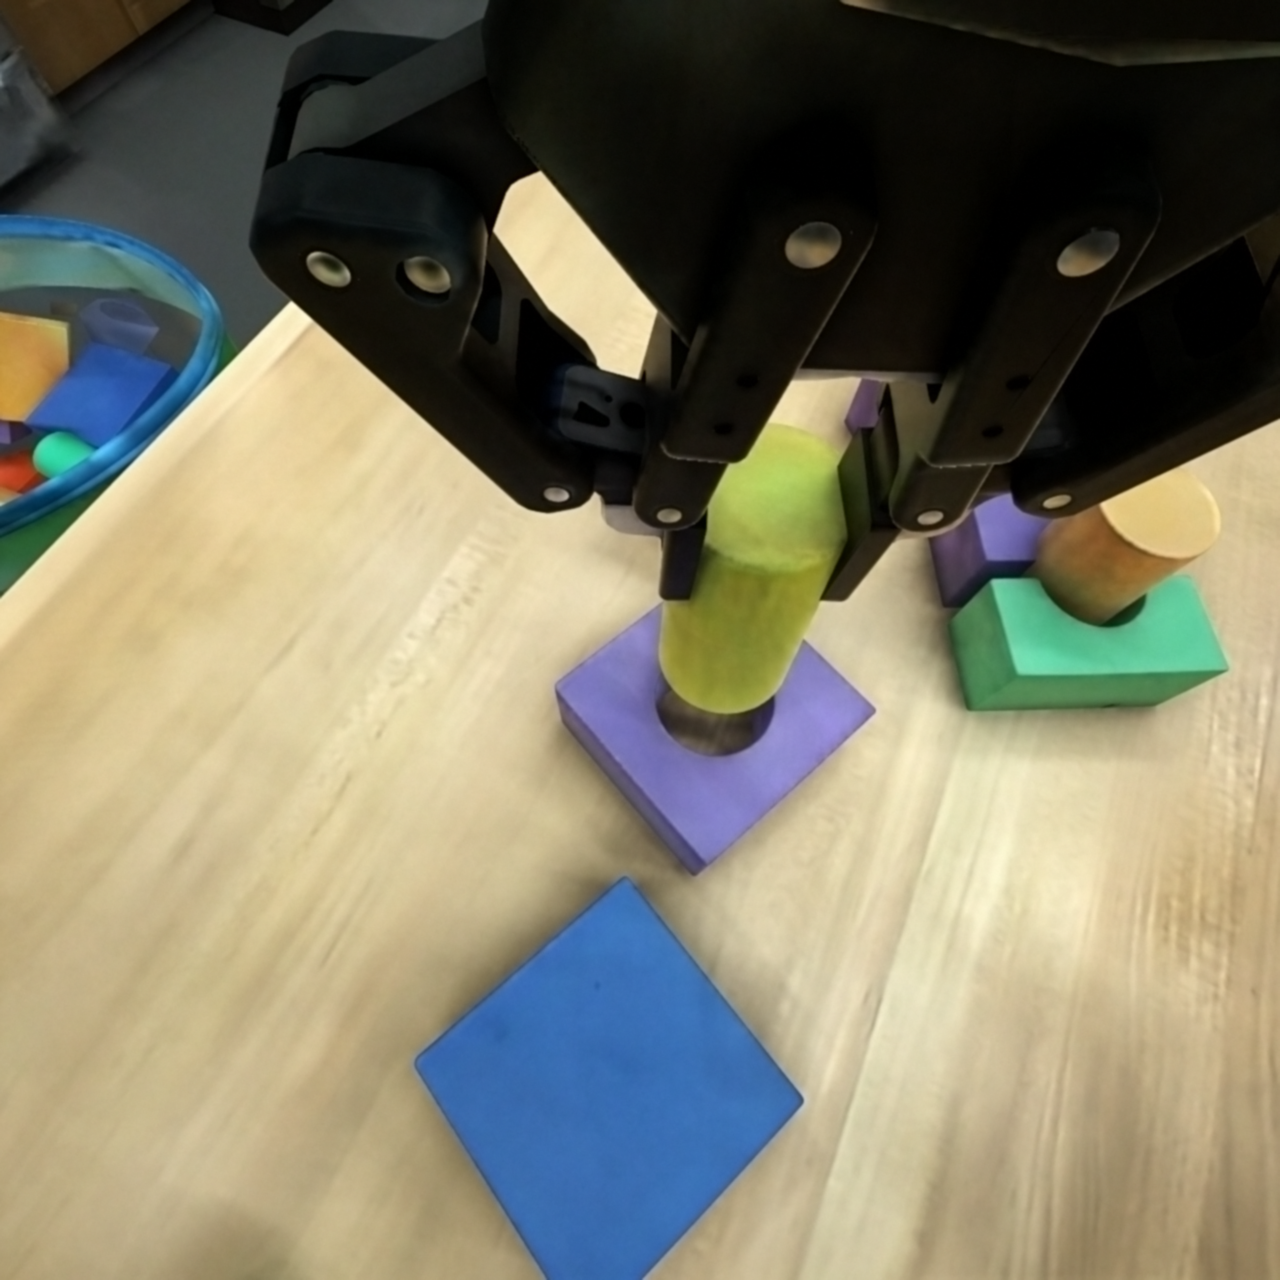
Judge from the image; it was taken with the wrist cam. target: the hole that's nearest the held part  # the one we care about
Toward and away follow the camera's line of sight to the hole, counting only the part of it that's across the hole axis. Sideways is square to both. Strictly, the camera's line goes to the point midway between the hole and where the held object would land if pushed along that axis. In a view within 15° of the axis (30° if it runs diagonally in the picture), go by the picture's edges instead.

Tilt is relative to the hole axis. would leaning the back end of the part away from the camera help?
no

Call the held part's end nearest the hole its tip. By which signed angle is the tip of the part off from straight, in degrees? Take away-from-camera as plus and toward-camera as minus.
-3°

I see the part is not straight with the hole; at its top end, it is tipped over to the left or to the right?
It is tipped to the left.

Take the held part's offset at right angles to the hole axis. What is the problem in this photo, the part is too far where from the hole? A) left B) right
A

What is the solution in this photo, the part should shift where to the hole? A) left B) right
B

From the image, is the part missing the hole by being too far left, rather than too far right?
Yes

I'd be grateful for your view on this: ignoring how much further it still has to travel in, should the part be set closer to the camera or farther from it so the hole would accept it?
closer
